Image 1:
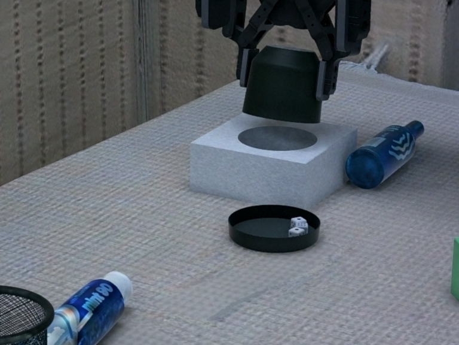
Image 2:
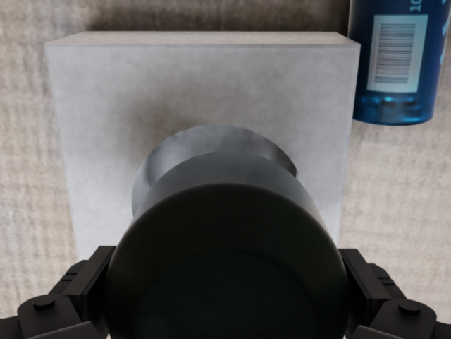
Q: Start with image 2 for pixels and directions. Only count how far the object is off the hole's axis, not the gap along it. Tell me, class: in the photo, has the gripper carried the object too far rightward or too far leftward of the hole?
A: It has carried it too far rightward.
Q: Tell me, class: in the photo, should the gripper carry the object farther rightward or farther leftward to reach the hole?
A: It should carry it farther leftward.
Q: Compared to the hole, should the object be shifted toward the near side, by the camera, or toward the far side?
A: Toward the near side, 3.9 mm.
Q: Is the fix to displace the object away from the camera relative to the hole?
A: No
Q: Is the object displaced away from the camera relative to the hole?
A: Yes
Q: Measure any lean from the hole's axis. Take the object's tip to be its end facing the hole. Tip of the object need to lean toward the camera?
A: Yes
